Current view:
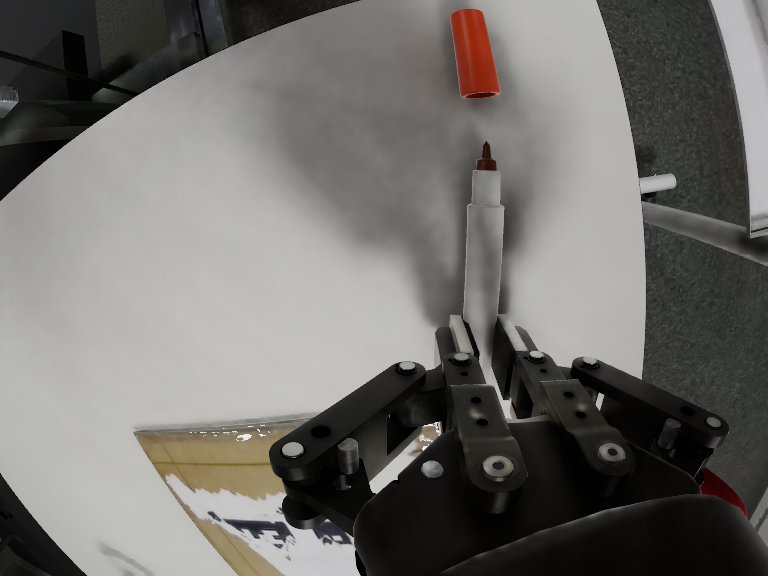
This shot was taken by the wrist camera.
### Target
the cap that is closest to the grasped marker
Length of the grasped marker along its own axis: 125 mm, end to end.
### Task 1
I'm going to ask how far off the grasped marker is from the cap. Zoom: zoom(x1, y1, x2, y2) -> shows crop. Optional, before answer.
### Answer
zoom(390, 70, 540, 220)
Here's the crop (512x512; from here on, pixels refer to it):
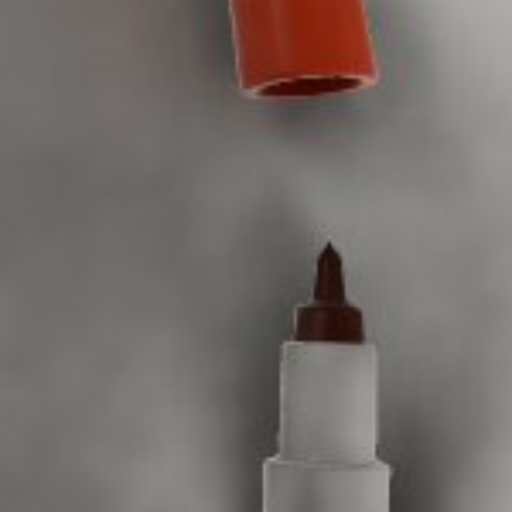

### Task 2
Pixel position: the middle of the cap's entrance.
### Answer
[309, 87]

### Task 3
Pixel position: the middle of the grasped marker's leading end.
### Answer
[329, 241]

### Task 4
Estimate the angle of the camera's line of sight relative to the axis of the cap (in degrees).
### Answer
80°

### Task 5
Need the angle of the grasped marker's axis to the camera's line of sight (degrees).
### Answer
85°

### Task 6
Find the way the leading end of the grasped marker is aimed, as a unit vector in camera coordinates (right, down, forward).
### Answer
[-0.02, -0.95, -0.30]

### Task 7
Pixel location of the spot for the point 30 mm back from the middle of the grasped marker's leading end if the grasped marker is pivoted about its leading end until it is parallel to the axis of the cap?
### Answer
[355, 492]

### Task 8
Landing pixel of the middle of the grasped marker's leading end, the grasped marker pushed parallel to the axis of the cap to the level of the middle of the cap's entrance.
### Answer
[307, 84]

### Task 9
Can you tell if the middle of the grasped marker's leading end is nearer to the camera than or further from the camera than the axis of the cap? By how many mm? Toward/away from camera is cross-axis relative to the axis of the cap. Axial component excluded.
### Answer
Unclear from this view: somewhere between 10.0 mm nearer and 1.0 mm further. A closer look or another angle would help.

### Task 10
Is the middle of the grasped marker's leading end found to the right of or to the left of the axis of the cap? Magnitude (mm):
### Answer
Left, 0.2 mm

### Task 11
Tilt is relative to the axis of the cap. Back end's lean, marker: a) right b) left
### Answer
b

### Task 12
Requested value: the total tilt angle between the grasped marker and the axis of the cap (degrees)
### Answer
7°

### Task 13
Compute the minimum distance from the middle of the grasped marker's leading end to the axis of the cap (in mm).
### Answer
1.8 mm
